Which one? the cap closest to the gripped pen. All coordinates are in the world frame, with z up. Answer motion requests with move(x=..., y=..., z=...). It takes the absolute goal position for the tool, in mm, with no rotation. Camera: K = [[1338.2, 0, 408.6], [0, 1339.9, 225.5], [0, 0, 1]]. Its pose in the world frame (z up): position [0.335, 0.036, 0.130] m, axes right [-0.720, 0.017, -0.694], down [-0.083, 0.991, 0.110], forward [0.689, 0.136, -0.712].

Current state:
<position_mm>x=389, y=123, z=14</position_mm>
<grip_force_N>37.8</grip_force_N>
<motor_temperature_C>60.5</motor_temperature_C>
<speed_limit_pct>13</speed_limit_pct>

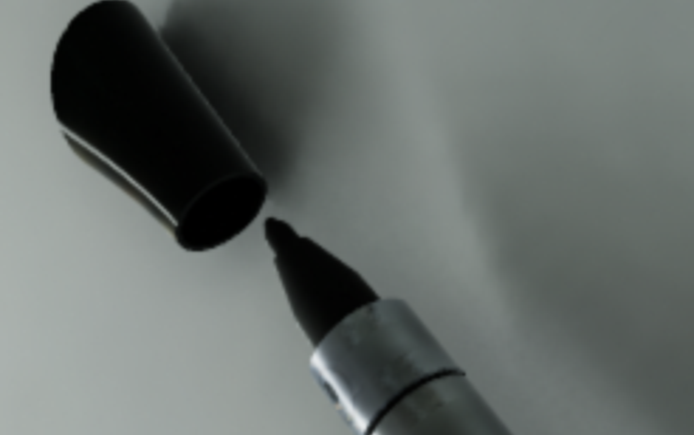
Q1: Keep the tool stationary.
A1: move(x=389, y=123, z=14)
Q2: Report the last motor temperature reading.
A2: 60.5 C
